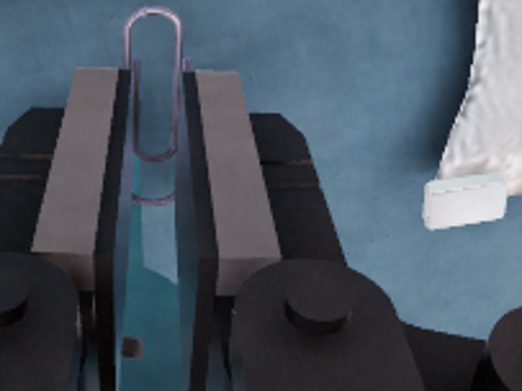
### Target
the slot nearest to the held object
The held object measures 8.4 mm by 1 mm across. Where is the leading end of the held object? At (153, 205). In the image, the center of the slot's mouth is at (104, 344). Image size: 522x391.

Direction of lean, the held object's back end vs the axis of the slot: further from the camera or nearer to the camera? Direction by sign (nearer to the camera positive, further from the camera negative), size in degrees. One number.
-5
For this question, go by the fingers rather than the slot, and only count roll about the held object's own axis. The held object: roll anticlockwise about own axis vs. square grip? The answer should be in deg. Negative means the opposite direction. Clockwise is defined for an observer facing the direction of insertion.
+5
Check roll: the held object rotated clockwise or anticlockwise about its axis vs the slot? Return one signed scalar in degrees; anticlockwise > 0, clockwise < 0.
+4
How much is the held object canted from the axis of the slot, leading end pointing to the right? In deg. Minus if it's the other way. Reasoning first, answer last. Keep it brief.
Leading end at (153, 205)
20 mm back along its center line: (156, 72)
If it were straight, that would be at (187, 85)
The difference has a component of 33.4 px to the left
At about 8.3 px/mm, that's 33.4 / 8.3 = 4.0 mm
Its back end leans asin(4.0 / 20) = 12° that way, so its leading end points to the right
Answer: +12
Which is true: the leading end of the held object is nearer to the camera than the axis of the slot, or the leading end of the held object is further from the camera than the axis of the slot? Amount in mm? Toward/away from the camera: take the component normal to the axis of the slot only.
further, 5.8 mm
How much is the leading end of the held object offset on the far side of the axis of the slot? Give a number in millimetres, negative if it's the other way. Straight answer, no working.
+5.8
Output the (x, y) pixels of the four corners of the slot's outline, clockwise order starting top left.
(68, 329), (140, 339), (139, 358), (67, 348)
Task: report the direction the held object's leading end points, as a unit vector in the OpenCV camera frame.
[-0.03, 0.86, 0.50]
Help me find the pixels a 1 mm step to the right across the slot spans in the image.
6.6
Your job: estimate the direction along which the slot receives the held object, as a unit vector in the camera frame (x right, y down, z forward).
[-0.21, 0.78, 0.59]
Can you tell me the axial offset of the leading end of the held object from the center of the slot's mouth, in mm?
25.0 mm
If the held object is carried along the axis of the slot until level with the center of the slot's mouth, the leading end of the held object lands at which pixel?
(121, 319)
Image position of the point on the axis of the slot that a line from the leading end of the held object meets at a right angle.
(133, 231)
